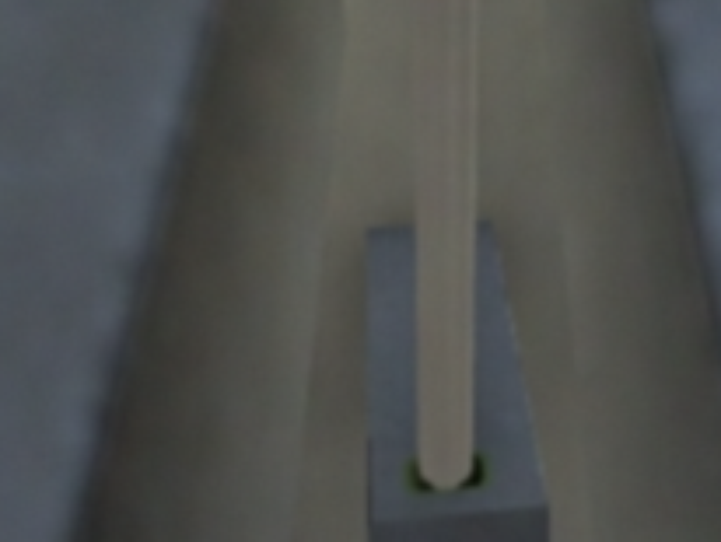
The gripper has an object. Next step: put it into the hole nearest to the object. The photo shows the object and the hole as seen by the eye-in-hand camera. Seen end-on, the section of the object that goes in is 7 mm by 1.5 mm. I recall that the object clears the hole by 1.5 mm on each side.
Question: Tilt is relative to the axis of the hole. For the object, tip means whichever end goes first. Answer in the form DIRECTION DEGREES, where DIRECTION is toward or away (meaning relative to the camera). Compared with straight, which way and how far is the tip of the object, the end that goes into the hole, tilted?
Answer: away 17

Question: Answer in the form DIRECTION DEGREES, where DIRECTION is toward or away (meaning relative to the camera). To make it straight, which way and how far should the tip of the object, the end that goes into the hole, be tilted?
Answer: toward 17

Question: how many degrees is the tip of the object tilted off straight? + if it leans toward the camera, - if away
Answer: -17°

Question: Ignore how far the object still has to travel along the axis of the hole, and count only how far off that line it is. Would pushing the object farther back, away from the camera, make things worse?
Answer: No

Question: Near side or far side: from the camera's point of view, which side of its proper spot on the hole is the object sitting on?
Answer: Near side

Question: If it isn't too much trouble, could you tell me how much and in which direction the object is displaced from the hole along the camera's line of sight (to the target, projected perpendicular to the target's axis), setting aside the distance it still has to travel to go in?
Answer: 5.8 mm toward the camera
